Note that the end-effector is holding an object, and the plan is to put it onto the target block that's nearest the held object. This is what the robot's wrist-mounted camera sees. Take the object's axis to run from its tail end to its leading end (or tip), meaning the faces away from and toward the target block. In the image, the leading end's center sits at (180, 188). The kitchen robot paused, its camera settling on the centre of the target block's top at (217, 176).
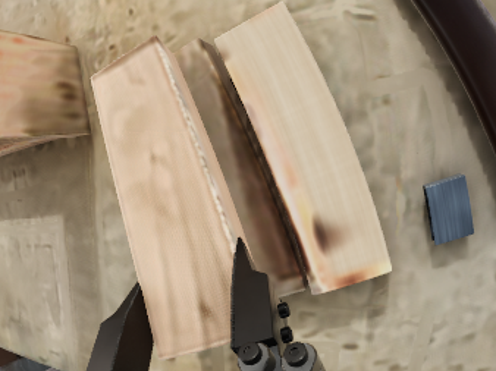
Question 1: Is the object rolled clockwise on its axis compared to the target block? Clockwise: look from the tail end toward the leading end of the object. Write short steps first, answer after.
Across its leading end, its midline runs from (142, 206) to (221, 168)
Matched to the target block, that would run from (141, 204) to (222, 171)
So it's rolled about 4° counterclockwise
=> No

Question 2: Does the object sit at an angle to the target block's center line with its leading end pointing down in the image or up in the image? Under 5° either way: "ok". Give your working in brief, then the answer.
Leading end at (180, 188)
20 mm back along its center line: (161, 178)
If it were straight, that would be at (160, 193)
The difference has a component of 14.8 px up in the image
At about 2.19 px/mm, that's 14.8 / 2.19 = 6.8 mm
Its tail end leans asin(6.8 / 20) = 20° that way, so its leading end points down in the image
=> Down

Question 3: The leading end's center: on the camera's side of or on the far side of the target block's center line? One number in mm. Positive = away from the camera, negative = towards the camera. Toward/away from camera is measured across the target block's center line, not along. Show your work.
Leading end at (180, 188), target block at (217, 176)
Gap along the axis ≈ 34.7 mm
Pushed straight on, it lands at (206, 181)
Its miss has a component of 11.5 px away from the camera
Scale that way ≈ 1.59 px/mm
Offset = 11.5 / 1.59 = 7.2 mm
=> 7.2

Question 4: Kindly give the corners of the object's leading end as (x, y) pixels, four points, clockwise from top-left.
(112, 93), (174, 54), (274, 326), (180, 353)

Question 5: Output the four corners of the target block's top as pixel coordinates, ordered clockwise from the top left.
(133, 78), (198, 35), (306, 290), (227, 312)

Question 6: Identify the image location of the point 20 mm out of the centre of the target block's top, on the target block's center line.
(203, 179)

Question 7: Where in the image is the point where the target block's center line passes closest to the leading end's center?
(192, 182)
